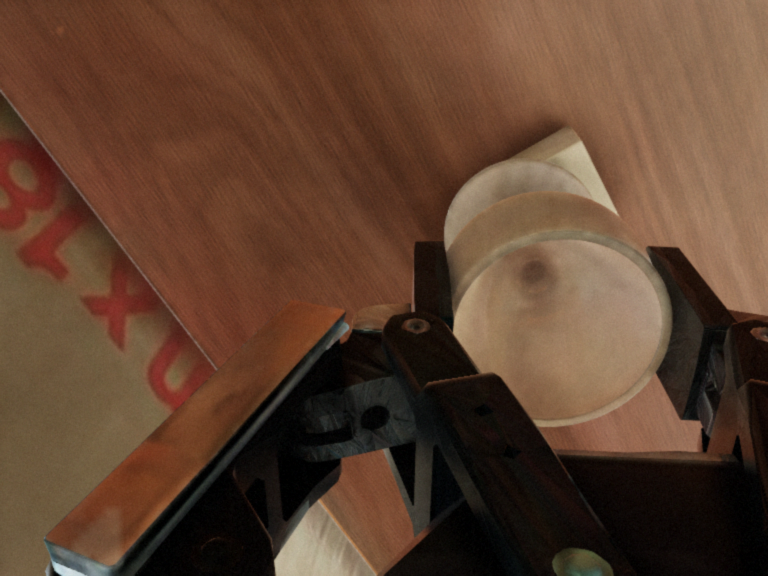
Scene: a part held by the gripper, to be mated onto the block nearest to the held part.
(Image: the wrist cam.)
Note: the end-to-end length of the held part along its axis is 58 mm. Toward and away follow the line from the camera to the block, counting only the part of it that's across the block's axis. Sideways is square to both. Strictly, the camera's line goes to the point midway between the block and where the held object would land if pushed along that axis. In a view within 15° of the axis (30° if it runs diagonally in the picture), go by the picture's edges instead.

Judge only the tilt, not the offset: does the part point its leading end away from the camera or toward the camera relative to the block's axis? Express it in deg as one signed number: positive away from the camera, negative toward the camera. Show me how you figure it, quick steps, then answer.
If it were straight, the part would be seen about 27° from end-on
It's seen about 23° from end-on
Its rear end leans 27 - 23 = 4° toward the camera, so its leading end points away from the camera
=> 4
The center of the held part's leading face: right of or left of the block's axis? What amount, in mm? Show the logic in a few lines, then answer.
Leading end at [519, 230], block at [555, 210]
Gap along the axis ≈ 3.6 mm
Pushed straight on, it lands at [517, 224]
Its miss has a component of 40.4 px left
Scale that way ≈ 3.7 px/mm
Offset = 40.4 / 3.7 = 10.9 mm
=> Left, 10.9 mm
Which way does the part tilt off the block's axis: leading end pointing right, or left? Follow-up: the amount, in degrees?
Right, 1°
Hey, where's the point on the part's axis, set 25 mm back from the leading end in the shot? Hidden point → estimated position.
[533, 268]
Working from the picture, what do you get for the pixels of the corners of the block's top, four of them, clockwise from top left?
[483, 194], [582, 139], [625, 225], [530, 274]
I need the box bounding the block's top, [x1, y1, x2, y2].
[483, 139, 625, 274]
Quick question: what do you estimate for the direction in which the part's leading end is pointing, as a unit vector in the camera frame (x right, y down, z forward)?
[0.04, -0.45, 0.89]
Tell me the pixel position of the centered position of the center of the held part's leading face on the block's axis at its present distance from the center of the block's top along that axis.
[558, 215]
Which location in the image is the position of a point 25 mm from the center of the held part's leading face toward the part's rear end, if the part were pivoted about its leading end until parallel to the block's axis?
[537, 273]
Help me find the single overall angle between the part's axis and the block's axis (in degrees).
4°
